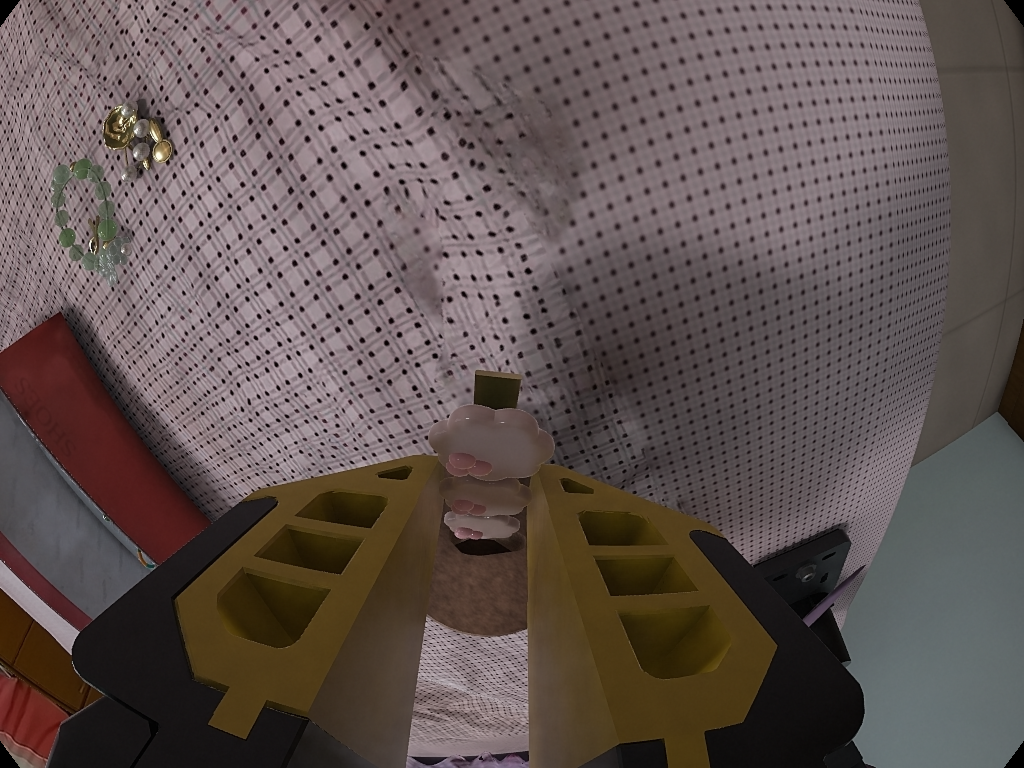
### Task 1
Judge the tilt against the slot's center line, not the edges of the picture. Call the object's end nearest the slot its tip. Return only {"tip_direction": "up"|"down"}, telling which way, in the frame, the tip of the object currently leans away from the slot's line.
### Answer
{"tip_direction": "down"}
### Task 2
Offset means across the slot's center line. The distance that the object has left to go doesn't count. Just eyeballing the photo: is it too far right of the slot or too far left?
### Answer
It's too far left.
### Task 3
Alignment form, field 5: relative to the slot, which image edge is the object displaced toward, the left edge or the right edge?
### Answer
Left edge
